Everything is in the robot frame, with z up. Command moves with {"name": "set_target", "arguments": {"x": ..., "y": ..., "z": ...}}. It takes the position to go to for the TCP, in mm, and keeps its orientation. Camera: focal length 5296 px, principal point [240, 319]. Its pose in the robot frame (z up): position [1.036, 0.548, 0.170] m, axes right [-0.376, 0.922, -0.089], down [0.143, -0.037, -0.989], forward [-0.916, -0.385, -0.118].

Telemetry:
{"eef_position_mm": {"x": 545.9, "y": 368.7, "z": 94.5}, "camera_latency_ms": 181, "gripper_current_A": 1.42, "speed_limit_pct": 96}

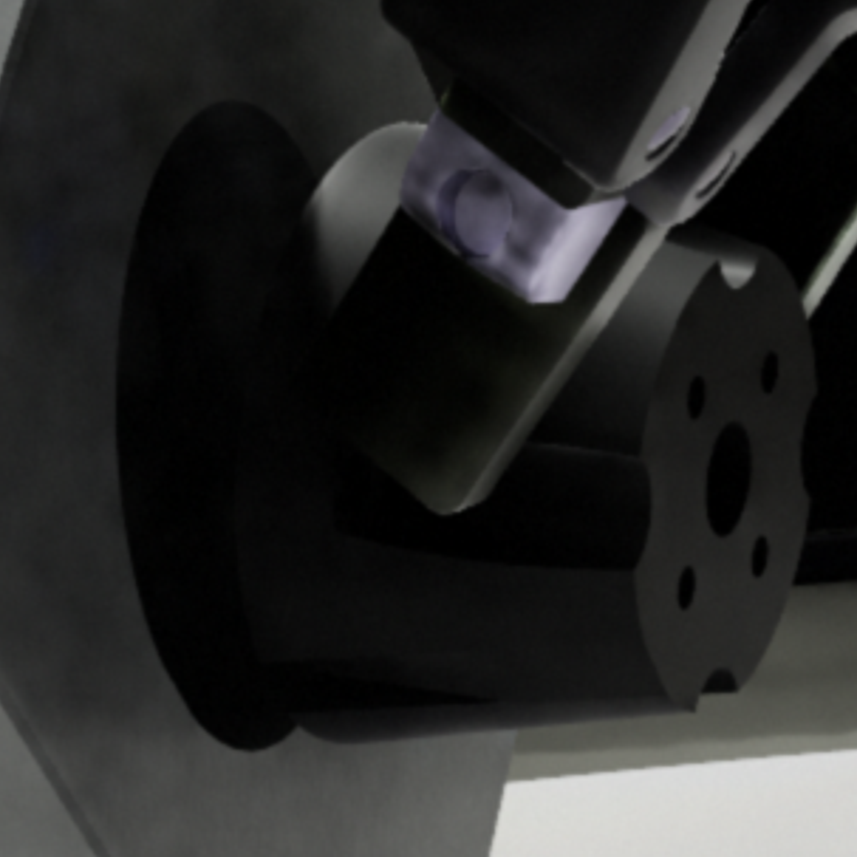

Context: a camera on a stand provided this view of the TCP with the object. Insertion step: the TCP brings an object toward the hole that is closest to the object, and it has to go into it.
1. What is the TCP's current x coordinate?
545.9 mm
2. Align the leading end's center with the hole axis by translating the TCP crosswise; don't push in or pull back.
{"name": "set_target", "arguments": {"x": 557.2, "y": 368.7, "z": 97.5}}
